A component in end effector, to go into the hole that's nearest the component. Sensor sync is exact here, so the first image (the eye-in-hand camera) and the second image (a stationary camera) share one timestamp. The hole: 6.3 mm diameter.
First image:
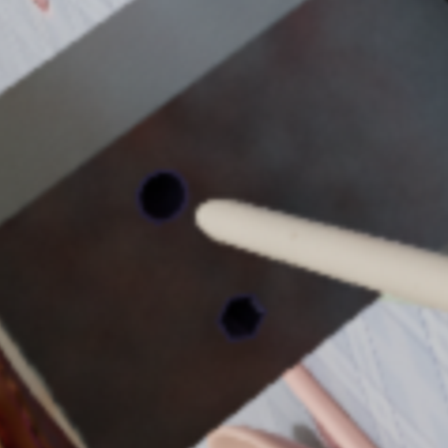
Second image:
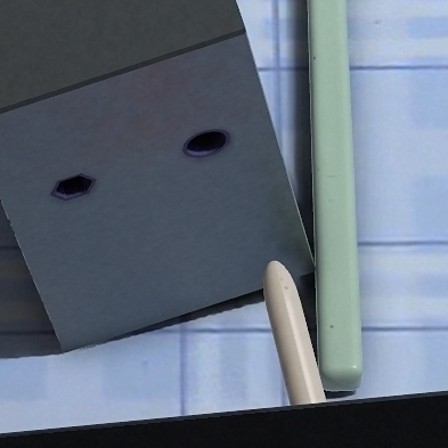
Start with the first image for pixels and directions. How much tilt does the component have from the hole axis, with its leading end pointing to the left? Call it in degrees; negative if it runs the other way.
12.1
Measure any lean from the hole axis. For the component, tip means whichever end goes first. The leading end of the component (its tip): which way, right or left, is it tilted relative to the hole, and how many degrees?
Left, 12.1°
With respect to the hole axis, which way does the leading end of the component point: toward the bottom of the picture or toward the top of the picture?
Down
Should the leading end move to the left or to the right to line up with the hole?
Right
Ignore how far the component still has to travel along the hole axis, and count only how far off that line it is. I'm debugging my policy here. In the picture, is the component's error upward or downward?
Upward
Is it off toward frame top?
Yes
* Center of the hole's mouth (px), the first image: [162, 196]
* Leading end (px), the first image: [201, 213]
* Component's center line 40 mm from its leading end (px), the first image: [385, 266]
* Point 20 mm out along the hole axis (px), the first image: [209, 229]
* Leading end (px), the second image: [272, 260]
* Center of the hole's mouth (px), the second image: [206, 143]
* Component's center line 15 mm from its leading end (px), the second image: [295, 353]
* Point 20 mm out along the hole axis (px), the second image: [241, 250]
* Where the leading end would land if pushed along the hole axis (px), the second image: [230, 134]
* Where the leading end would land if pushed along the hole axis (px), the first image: [145, 175]
